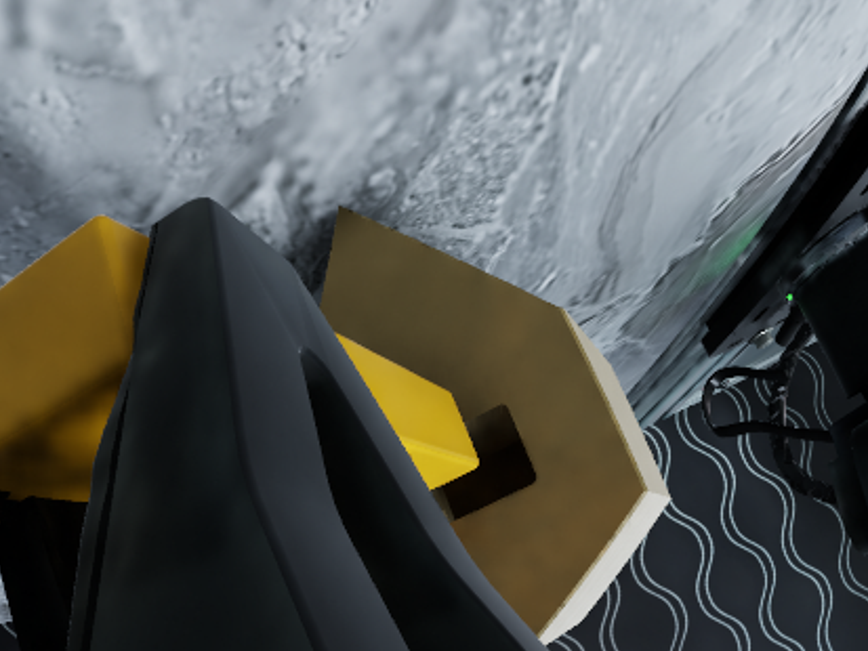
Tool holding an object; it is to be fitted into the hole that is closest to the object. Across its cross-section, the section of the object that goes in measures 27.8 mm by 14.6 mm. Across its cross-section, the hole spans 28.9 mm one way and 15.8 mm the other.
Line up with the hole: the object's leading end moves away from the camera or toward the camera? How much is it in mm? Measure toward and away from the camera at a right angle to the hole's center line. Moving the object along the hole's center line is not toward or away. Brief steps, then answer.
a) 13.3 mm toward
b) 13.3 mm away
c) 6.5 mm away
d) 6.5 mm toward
Leading end at (397, 462), hole at (452, 475)
Gap along the axis ≈ 11.9 mm
Pushed straight in, it lands at (421, 466)
Its miss has a component of 32.2 px away from the camera
Scale that way ≈ 4.98 px/mm
Offset = 32.2 / 4.98 = 6.5 mm
=> d
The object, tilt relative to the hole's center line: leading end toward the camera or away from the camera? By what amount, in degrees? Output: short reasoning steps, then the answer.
If it were straight, the object would be seen about 23° from end-on
It's seen about 23° from end-on
Its tail end leans 23 - 23 = 0°
=> 0 degrees
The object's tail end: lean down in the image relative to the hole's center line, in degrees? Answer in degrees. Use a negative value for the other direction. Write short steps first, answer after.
Leading end at (397, 462)
50 mm back along its center line: (242, 424)
If it were straight, that would be at (237, 431)
The difference has a component of 7.7 px up in the image
At about 8.19 px/mm, that's 7.7 / 8.19 = 0.9 mm
Its tail end leans asin(0.9 / 50) = 1° that way, so its leading end points down in the image
=> -1
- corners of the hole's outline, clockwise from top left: (372, 469), (505, 401), (538, 480), (399, 545)
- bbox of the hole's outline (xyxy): [372, 401, 538, 545]
